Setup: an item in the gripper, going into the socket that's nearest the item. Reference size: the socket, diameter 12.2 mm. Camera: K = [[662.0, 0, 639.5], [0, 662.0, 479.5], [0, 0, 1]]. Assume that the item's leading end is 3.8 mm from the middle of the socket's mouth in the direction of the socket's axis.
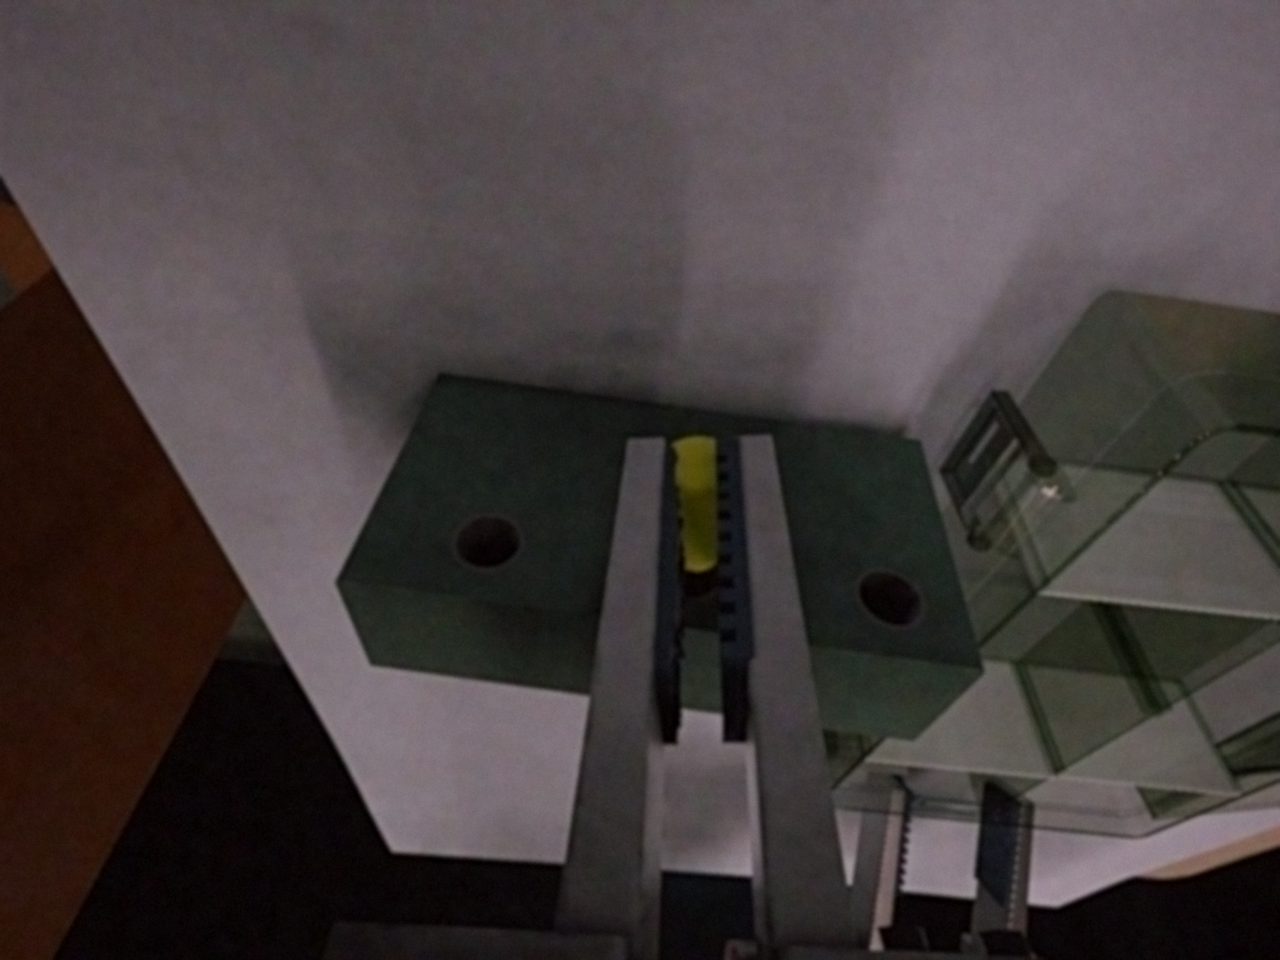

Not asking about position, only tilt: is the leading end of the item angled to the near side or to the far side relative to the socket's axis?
Near side

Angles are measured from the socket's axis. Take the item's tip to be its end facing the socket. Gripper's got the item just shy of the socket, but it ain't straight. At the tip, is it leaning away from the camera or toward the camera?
Toward

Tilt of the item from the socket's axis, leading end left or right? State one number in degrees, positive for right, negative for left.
8

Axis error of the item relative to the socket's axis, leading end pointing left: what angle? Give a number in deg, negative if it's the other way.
-8

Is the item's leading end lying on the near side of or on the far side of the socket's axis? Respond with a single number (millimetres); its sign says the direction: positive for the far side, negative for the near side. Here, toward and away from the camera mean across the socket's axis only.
0.2

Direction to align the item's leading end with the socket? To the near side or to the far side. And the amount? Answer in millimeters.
0.2 mm to the near side
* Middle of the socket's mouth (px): (689, 569)
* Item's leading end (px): (696, 558)
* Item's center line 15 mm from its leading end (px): (698, 501)
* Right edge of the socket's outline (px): (720, 578)
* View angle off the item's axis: 41°
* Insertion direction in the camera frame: [-0.10, 0.67, 0.73]
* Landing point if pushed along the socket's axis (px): (692, 569)
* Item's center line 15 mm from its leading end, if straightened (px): (710, 506)
